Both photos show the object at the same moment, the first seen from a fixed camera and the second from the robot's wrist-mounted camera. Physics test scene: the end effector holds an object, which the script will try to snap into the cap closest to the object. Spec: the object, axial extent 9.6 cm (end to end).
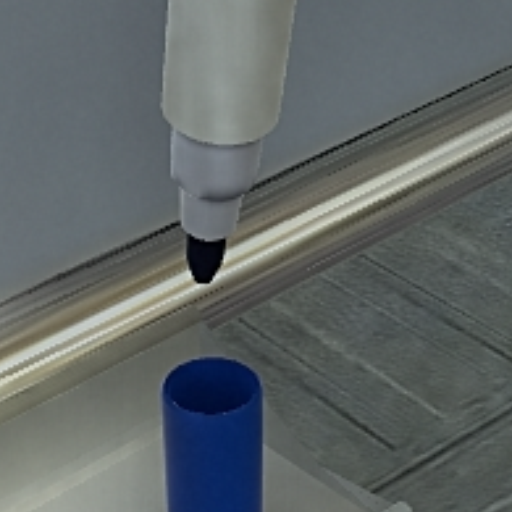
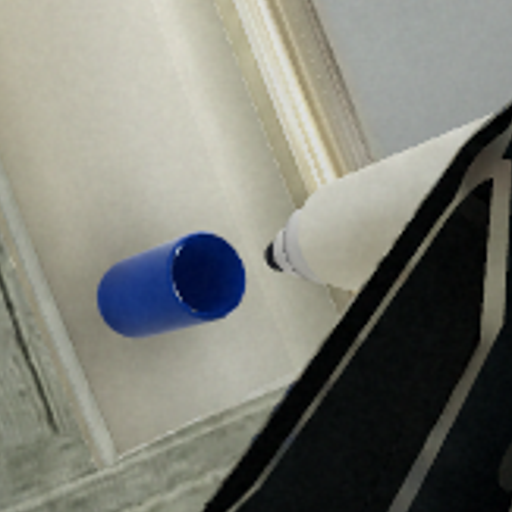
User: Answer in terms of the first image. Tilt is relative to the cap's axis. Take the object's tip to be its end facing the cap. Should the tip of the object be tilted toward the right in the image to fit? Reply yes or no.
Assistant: yes
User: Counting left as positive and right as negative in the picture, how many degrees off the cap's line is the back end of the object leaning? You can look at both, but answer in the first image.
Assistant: -5°
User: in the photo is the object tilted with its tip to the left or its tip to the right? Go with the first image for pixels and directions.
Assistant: left
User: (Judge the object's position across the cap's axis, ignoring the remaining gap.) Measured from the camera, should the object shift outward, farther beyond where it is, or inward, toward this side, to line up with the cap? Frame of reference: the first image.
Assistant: Inward
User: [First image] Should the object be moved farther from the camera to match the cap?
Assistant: No
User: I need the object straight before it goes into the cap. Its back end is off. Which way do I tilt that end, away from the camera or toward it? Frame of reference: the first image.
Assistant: Away from the camera.
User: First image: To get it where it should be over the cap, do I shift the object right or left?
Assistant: right
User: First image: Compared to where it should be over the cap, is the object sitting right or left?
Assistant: left
